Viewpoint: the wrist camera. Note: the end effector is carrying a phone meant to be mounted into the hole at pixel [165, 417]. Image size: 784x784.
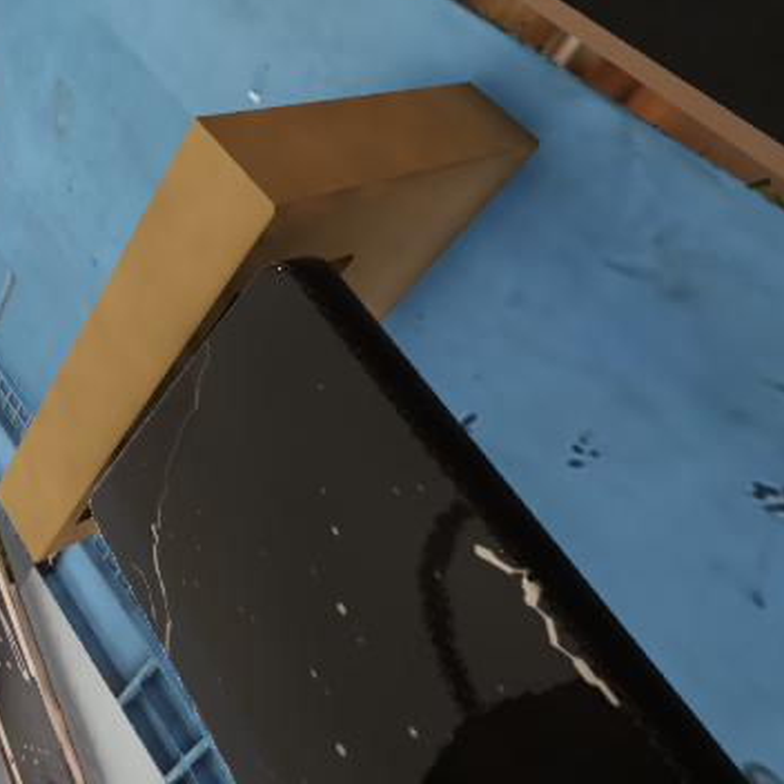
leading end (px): (178, 389)
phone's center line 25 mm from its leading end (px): (266, 526)
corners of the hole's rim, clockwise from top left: (237, 290), (286, 274), (115, 505), (73, 526)
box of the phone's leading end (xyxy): [93, 247, 293, 492]
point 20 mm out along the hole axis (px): (229, 507)
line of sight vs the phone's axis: 73 degrees
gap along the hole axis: 3.9 mm
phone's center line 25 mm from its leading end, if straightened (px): (274, 521)
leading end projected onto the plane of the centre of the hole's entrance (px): (165, 371)
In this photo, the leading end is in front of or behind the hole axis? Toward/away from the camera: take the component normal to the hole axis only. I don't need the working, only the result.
in front
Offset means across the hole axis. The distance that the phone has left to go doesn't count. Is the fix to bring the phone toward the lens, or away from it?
Away from the lens, 22.7 mm.
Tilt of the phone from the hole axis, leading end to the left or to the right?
right
